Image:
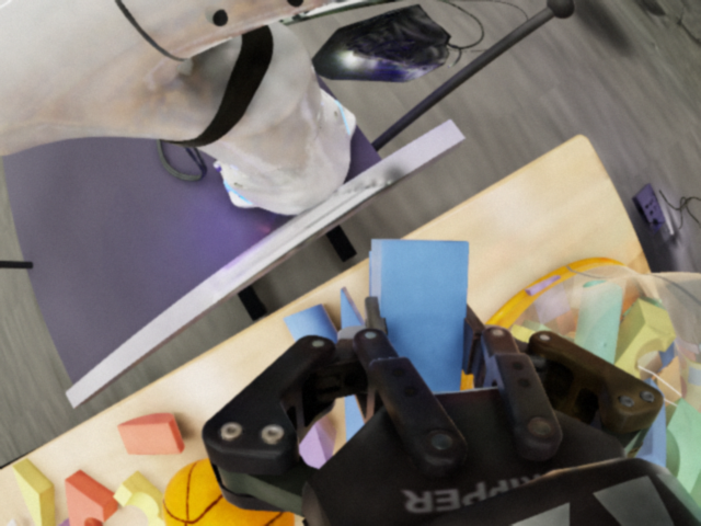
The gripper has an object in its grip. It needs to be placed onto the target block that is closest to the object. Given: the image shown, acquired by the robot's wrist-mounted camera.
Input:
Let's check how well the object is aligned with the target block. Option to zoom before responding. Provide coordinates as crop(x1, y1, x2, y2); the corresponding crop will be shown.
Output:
crop(270, 200, 460, 390)
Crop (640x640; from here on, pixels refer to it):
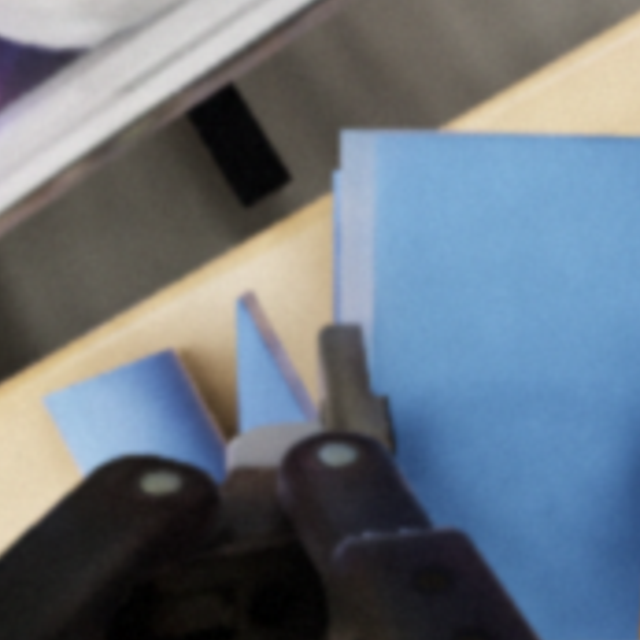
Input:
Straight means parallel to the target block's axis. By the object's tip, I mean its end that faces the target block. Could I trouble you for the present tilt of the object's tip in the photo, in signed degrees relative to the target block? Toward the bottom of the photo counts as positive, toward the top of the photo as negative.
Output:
-5°
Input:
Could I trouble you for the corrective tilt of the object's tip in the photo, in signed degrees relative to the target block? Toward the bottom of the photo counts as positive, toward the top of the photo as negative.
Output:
+5°
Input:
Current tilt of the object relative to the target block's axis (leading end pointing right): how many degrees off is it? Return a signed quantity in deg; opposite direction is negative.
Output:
-3
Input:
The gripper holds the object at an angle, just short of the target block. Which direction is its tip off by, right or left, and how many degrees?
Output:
Left, 3 degrees
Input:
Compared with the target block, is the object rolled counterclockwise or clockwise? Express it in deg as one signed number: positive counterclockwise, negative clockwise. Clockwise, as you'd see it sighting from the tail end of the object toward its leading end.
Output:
-1
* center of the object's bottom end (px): (438, 335)
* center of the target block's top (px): (409, 322)
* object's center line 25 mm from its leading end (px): (459, 361)
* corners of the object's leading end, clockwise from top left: (340, 129), (538, 131), (526, 525), (336, 529)
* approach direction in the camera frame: [0.05, 0.02, 1.00]
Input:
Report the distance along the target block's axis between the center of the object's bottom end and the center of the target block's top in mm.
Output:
Hard to tell from nearly end-on: roughly 52 to 82 mm. A look from the side would settle it.
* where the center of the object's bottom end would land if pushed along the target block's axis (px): (410, 310)
